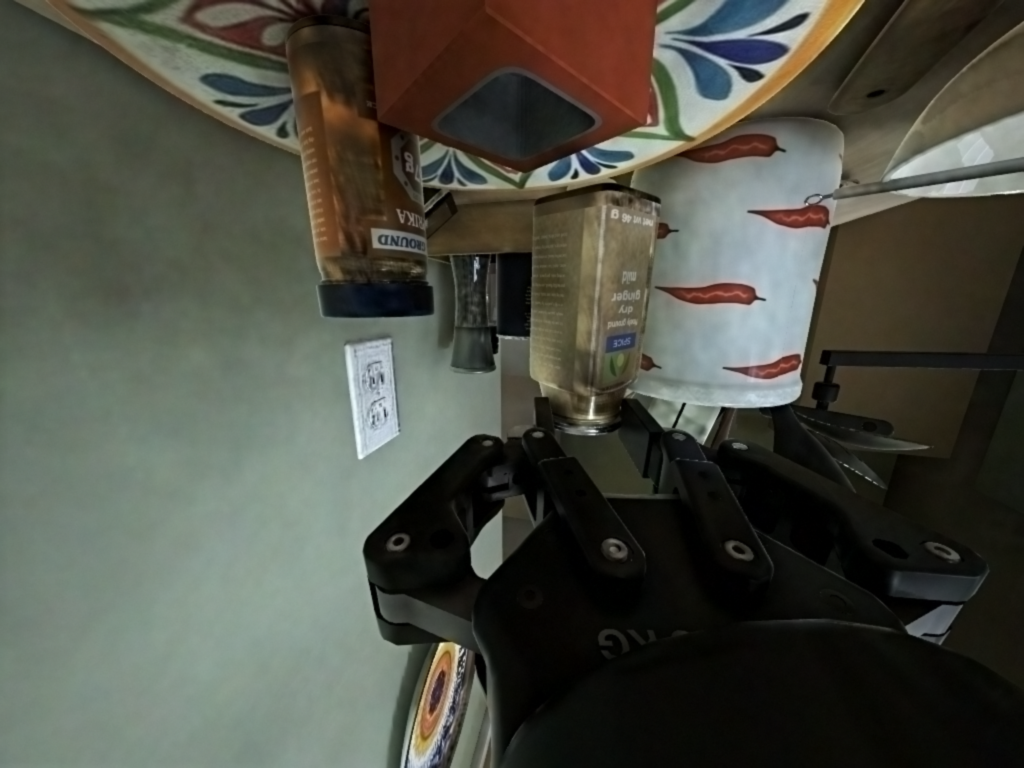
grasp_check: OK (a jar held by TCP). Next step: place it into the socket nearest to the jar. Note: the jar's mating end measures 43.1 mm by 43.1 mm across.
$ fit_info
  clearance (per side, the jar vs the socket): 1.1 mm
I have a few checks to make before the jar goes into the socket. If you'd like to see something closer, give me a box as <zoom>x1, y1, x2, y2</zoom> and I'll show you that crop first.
<zoom>260, 0, 850, 590</zoom>
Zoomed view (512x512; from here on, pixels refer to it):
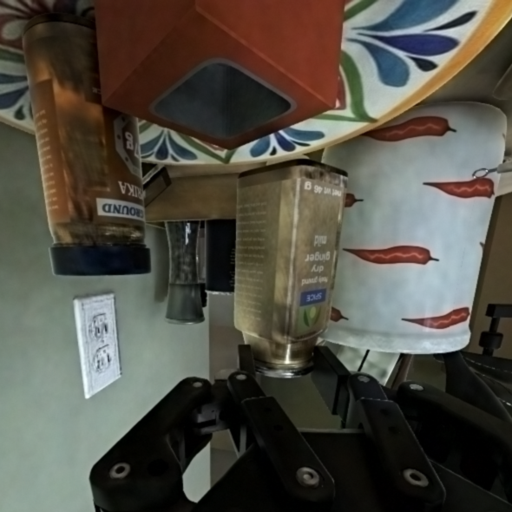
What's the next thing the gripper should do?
Swing the jar's back end 4° to the near side, pivoting on its leading end. Move the jar 33.3 mm left and 23.3 mm to the near side. Then push it straight in.
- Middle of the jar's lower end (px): (292, 172)
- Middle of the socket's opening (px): (221, 108)
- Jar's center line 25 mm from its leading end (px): (288, 225)
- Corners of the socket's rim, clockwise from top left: (147, 110), (216, 56), (298, 106), (224, 140)
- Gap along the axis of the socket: 19.0 mm
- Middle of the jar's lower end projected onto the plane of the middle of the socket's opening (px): (294, 129)
